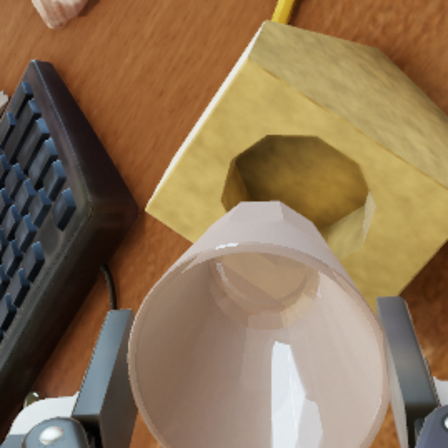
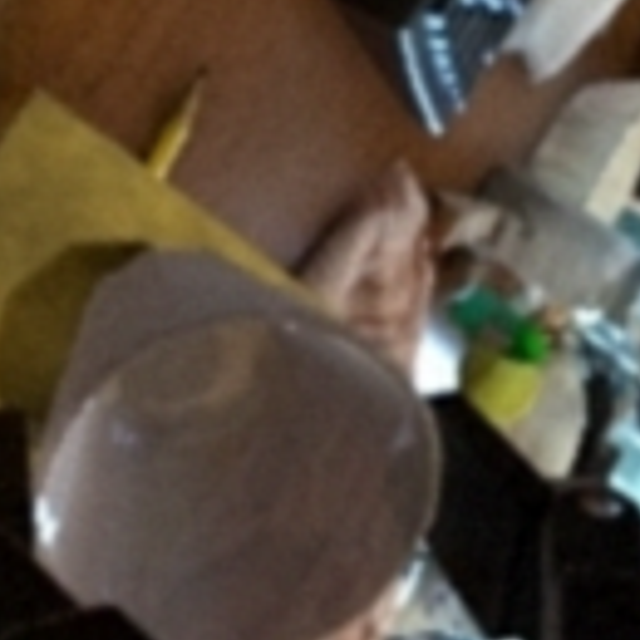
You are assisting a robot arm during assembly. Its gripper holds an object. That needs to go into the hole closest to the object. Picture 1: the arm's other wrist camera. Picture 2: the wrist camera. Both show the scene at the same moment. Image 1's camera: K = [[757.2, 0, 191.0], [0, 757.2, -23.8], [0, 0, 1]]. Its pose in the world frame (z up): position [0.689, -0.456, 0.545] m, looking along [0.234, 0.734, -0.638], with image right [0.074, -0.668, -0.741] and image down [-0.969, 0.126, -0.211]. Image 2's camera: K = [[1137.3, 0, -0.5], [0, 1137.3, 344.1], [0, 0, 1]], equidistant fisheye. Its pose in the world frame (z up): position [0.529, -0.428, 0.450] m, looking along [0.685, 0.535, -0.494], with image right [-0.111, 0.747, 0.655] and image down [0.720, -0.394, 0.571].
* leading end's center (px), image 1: (264, 256)
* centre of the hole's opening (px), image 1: (296, 203)
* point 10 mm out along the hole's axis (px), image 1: (292, 220)
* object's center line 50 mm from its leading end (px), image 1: (258, 353)
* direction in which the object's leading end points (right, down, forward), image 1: [0.12, -0.08, 0.99]
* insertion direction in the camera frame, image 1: [0.24, -0.25, 0.94]
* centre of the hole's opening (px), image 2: (108, 358)
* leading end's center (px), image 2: (174, 335)
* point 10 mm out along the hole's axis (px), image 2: (121, 373)
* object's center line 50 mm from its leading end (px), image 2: (231, 482)
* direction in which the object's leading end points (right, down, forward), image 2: [-0.03, -0.42, 0.91]
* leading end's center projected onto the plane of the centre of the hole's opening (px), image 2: (149, 314)
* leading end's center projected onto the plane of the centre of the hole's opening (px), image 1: (272, 225)

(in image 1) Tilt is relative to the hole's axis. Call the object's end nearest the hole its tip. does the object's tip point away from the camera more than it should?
yes

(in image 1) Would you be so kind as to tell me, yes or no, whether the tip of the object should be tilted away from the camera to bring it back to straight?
No

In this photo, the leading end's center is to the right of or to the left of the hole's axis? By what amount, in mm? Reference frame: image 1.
left, 5.6 mm

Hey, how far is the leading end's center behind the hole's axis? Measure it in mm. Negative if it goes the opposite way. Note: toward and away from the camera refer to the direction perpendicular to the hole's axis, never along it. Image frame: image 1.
10.3

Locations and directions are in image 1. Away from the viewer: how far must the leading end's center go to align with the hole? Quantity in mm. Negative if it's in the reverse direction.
-10.3

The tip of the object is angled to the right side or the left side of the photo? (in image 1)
It is angled to the left side.

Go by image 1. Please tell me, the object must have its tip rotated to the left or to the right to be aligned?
To the right.
